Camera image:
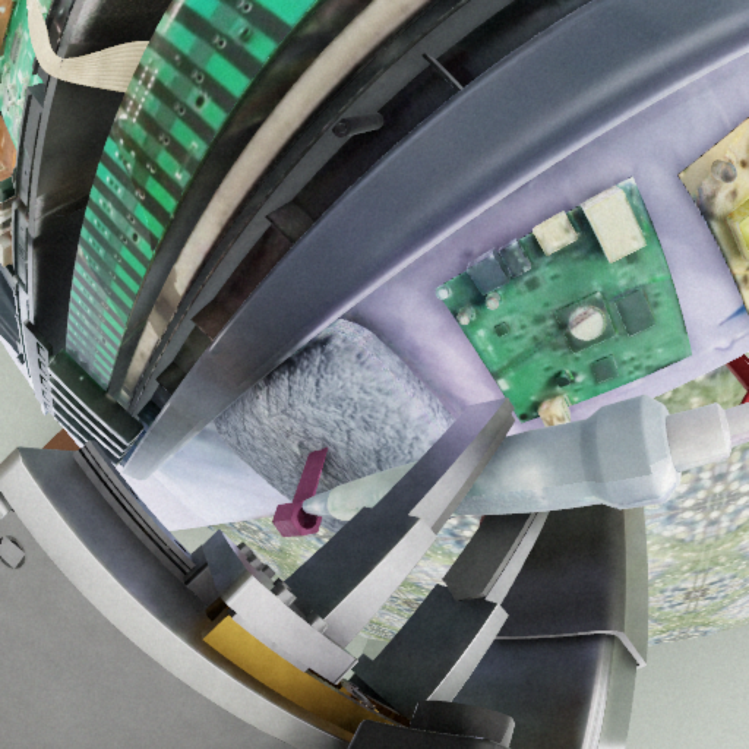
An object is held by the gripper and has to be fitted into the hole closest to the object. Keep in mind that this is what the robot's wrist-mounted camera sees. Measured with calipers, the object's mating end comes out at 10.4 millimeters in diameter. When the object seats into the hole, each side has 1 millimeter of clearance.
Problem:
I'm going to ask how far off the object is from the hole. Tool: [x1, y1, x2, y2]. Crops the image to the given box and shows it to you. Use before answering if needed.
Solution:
[240, 410, 390, 560]
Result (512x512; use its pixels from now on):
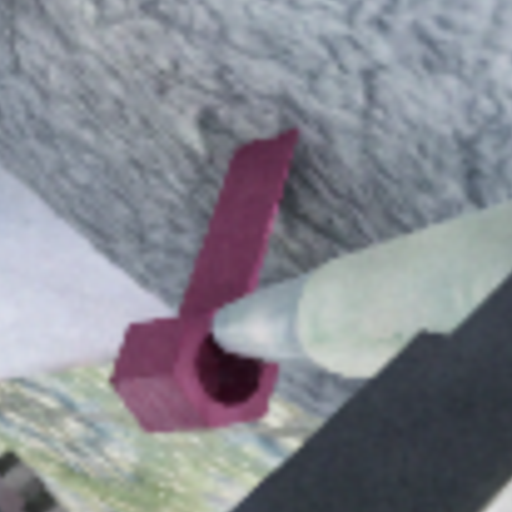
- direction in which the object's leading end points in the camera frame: [-0.59, 0.32, 0.74]
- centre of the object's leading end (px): [234, 328]
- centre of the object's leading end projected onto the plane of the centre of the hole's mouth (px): [231, 328]
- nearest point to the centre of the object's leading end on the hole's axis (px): [231, 366]
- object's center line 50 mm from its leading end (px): [418, 314]
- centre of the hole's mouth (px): [229, 366]
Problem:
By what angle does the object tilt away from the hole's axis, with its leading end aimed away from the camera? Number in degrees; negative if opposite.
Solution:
+8.9
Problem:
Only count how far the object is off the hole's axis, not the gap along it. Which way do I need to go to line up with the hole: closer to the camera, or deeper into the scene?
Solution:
Closer to the camera.
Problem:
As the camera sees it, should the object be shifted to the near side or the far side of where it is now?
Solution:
the near side
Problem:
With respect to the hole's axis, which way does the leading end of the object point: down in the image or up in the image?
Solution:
up
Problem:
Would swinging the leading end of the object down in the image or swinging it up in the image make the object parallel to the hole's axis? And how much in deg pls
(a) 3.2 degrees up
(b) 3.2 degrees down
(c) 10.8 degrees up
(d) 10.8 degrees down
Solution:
b
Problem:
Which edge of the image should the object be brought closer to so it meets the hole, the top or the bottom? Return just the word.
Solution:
bottom
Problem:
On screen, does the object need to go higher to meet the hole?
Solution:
No
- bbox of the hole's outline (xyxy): [195, 327, 261, 406]
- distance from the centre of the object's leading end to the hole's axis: 6.1 mm
